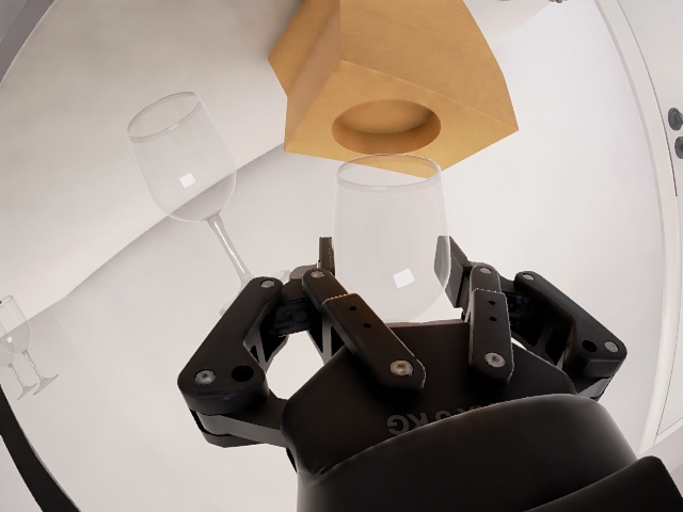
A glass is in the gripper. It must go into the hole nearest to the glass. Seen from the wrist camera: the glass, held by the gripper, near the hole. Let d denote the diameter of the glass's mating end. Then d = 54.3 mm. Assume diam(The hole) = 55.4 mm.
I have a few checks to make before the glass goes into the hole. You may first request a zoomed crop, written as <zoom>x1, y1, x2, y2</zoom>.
<zoom>230, 0, 550, 320</zoom>
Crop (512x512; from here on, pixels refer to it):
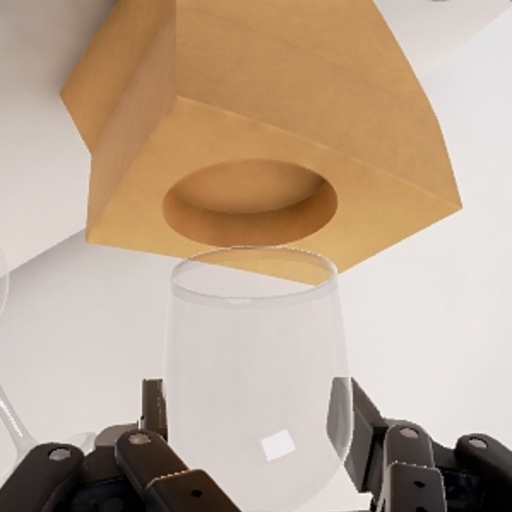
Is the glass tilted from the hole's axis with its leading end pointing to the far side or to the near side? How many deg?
6° to the near side
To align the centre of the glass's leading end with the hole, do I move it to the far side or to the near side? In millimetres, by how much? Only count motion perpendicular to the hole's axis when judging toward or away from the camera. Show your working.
Leading end at (253,275), hole at (250,210)
Gap along the axis ≈ 20.2 mm
Pushed straight in, it lands at (249,219)
Its miss has a component of 9.0 px to the far side
Scale that way ≈ 1.54 px/mm
Offset = 9.0 / 1.54 = 5.8 mm
Answer: 5.8 mm to the near side
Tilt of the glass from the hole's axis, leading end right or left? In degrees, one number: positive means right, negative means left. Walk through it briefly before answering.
Leading end at (253,275)
50 mm back along its center line: (257,436)
If it were straight, that would be at (260,435)
The difference has a component of 2.8 px left
At about 3.4 px/mm, that's 2.8 / 3.4 = 0.8 mm
Its rear end leans asin(0.8 / 50) = 1° that way, so its leading end points right
Answer: 1
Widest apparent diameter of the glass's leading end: 168 px
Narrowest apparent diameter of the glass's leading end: 53 px
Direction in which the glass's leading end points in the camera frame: [-0.01, -1.00, 0.06]
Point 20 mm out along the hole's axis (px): (254,266)
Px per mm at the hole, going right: 3.2
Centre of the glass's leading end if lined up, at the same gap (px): (254,267)
